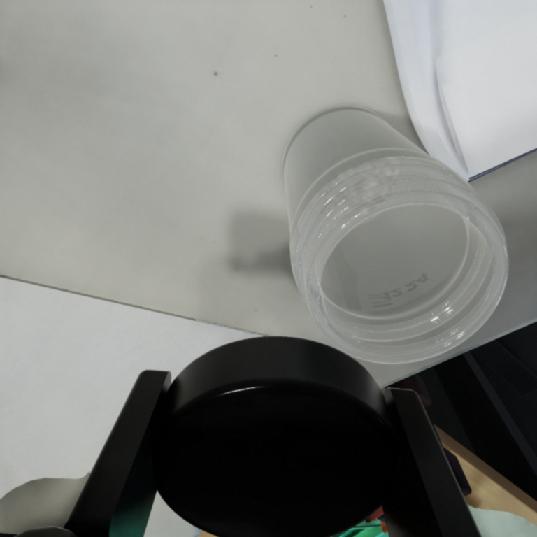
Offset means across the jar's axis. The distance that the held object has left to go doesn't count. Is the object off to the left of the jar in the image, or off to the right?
It's off to the left.

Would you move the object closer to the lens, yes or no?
Yes

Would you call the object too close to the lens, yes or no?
No

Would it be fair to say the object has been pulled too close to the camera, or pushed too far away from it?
pushed
